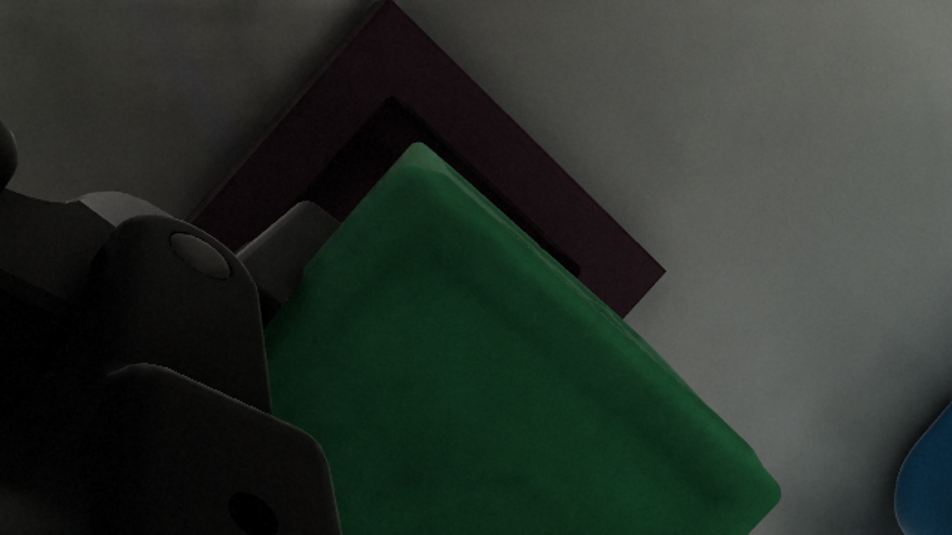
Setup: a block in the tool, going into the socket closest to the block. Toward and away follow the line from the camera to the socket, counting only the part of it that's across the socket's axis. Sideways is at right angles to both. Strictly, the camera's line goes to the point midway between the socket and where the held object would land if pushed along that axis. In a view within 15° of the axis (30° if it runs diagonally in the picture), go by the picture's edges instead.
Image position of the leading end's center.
(431, 363)
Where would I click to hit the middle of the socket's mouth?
(402, 288)
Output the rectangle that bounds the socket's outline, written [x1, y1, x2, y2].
[197, 89, 584, 462]
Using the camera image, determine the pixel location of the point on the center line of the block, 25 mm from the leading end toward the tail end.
(431, 423)
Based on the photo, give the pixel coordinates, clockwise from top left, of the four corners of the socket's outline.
(392, 89), (584, 269), (410, 462), (197, 310)
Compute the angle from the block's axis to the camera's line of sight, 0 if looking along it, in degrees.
19
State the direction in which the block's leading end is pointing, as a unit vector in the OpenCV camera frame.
[-0.06, -0.21, 0.98]
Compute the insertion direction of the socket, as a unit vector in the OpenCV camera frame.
[-0.24, -0.27, 0.93]
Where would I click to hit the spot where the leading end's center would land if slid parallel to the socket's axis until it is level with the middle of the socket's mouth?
(400, 300)
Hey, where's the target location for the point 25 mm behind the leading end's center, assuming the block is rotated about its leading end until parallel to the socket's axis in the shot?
(466, 431)
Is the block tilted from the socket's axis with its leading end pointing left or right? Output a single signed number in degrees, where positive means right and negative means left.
8
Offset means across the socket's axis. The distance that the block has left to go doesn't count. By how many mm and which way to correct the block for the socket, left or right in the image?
1.5 mm right
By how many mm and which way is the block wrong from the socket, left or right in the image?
1.5 mm left
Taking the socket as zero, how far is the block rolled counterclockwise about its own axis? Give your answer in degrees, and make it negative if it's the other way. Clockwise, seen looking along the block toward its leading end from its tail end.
1
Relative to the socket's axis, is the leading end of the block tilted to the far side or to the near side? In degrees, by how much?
8° to the far side
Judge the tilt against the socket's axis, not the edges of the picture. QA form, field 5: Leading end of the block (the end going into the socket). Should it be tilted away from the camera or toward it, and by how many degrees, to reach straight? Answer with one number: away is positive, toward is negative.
-8°
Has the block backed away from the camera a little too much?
Yes
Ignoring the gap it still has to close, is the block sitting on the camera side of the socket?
No
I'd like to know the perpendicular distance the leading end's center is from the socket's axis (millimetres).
2.6
